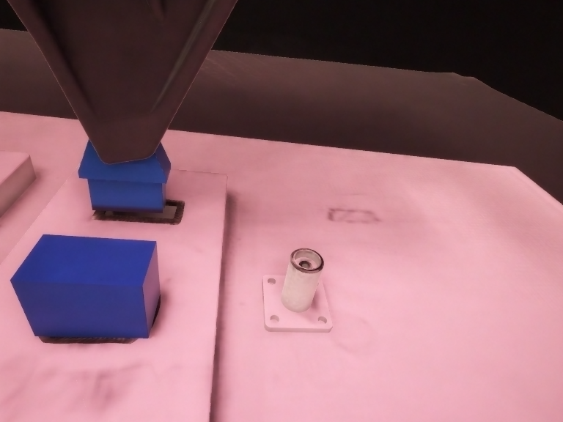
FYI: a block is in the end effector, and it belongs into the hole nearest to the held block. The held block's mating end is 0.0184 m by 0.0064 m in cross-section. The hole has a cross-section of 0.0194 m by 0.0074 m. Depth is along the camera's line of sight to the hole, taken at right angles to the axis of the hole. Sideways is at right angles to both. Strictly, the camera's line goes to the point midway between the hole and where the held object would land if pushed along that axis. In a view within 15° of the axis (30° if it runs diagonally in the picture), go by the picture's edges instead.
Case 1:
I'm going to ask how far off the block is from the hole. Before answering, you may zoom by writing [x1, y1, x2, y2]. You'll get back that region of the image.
[80, 130, 230, 280]
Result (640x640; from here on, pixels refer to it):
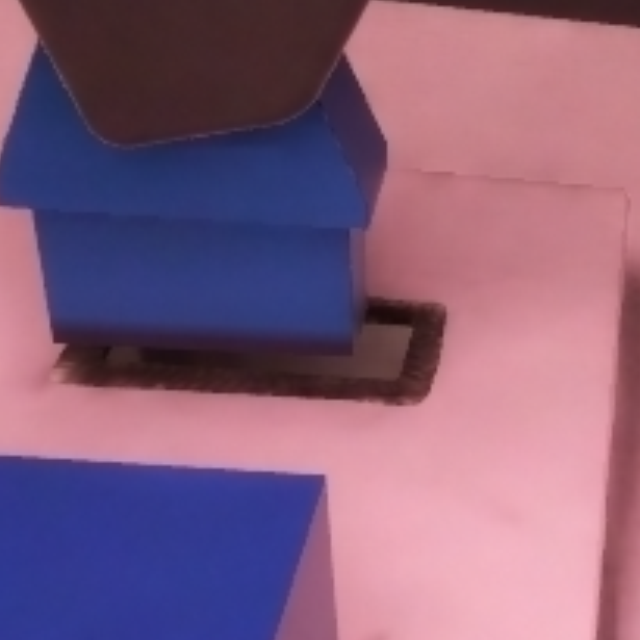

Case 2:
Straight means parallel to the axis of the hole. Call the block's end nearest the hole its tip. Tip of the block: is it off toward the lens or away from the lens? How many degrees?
Toward the lens, 5°

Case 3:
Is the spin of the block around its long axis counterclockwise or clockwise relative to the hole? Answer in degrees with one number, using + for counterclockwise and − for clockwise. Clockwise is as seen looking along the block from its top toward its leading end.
3

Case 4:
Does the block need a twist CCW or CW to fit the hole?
It needs a 3° twist CW.

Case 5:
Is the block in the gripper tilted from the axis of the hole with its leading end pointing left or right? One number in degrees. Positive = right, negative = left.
-1

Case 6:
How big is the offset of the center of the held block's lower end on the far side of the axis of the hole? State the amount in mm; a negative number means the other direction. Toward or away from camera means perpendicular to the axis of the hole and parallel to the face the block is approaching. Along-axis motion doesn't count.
-1.3

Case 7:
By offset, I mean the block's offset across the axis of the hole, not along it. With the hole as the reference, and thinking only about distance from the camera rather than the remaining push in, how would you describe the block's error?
Closer to the camera than the target
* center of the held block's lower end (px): (217, 324)
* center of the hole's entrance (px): (264, 338)
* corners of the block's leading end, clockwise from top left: (82, 292), (367, 307), (354, 357), (52, 343)
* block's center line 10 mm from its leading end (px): (204, 190)
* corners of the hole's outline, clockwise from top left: (131, 296), (416, 318), (399, 381), (97, 360)
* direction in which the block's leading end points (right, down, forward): [-0.15, 0.85, 0.51]
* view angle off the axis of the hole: 53°
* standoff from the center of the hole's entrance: 2.4 mm
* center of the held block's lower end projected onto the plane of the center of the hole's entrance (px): (220, 353)
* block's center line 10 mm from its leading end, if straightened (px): (201, 196)
